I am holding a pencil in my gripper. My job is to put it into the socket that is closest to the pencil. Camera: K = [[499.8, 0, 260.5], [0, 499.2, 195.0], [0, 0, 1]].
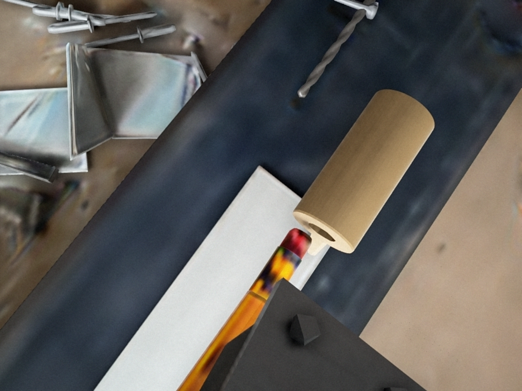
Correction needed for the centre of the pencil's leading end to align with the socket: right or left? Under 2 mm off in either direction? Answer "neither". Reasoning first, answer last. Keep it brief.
Leading end at (303, 233), socket at (321, 232)
Gap along the axis ≈ 3.1 mm
Pushed straight in, it lands at (309, 225)
Its miss has a component of 14.5 px left
Scale that way ≈ 3.42 px/mm
Offset = 14.5 / 3.42 = 4.2 mm
=> Right
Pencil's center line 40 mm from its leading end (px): (223, 349)
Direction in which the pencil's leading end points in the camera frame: [0.57, -0.77, 0.30]
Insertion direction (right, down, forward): [0.57, -0.79, 0.20]
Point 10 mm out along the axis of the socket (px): (302, 260)
